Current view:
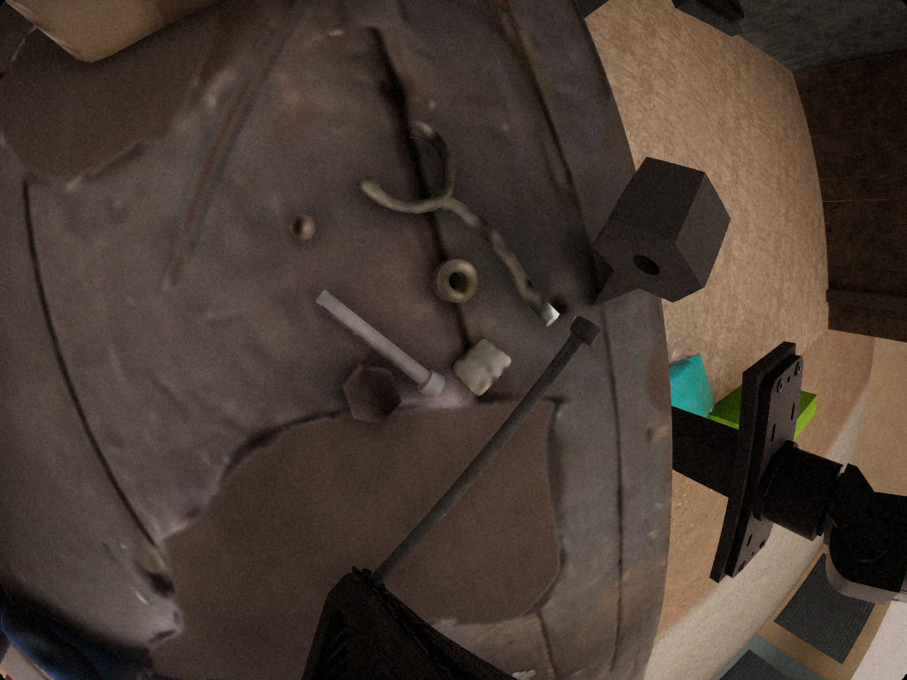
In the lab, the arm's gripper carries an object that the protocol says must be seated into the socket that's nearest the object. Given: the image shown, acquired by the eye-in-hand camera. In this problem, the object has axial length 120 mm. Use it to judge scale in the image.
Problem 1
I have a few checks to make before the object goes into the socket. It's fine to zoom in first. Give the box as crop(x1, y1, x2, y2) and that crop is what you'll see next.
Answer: crop(510, 160, 790, 440)
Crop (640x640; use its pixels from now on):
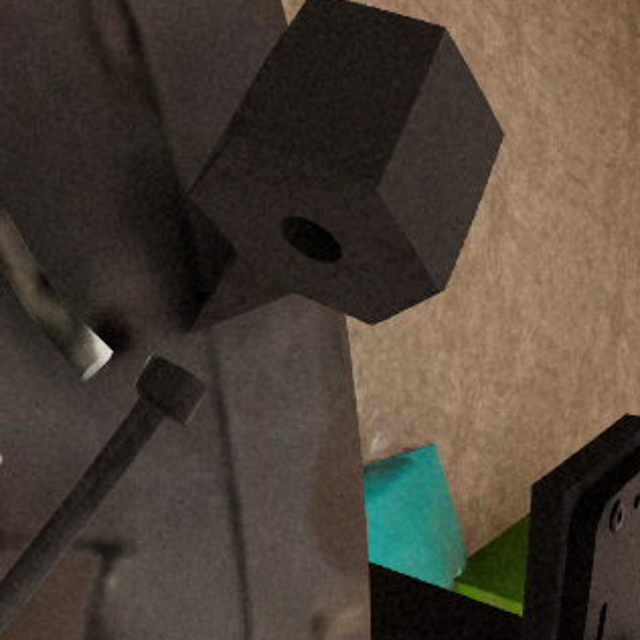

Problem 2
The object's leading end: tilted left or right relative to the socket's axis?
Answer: right

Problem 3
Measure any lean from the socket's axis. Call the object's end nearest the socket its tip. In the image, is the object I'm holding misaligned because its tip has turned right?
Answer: Yes

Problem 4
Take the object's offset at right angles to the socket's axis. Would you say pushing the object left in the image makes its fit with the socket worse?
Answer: Yes

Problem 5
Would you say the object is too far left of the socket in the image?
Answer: Yes

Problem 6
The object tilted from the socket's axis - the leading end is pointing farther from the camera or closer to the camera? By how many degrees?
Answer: 5.2° closer

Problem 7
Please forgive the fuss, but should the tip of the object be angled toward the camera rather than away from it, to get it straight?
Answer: No

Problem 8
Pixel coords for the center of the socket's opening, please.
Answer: [310, 240]

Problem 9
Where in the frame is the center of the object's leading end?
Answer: [180, 370]

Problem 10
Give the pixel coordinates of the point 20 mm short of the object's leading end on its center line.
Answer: [75, 517]

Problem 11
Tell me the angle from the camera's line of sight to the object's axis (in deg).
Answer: 77.6

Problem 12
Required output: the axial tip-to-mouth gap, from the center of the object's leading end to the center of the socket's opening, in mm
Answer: 23.4

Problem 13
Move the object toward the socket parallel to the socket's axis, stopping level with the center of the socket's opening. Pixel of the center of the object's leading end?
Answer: [270, 211]

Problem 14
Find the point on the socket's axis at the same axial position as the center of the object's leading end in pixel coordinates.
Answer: [223, 400]

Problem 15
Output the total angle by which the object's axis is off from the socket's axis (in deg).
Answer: 6.7
